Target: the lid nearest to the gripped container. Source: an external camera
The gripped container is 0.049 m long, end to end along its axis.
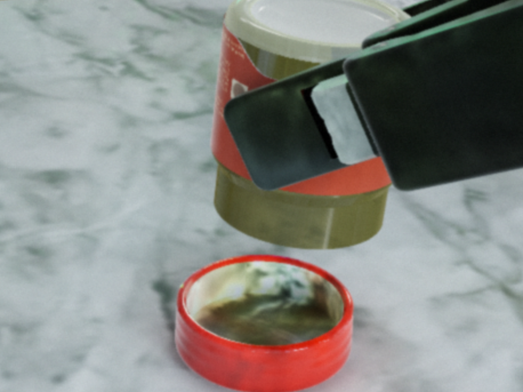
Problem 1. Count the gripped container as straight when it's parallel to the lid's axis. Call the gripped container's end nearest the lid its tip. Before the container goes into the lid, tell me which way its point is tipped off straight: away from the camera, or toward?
Toward
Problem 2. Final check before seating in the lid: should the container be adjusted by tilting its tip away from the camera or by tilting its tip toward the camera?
It should be adjusted by tilting its tip 3° away from the camera.
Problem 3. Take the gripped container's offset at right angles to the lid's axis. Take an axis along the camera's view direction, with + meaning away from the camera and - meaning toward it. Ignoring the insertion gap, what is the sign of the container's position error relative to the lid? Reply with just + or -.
-
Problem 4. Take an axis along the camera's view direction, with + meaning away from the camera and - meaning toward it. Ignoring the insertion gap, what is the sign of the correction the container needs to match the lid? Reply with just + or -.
+
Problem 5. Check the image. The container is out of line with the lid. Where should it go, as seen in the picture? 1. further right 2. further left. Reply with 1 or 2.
2
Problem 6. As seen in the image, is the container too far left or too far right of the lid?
Too far right
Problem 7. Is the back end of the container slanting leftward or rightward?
It slants rightward.
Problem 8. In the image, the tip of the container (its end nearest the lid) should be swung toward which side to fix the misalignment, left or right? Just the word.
right
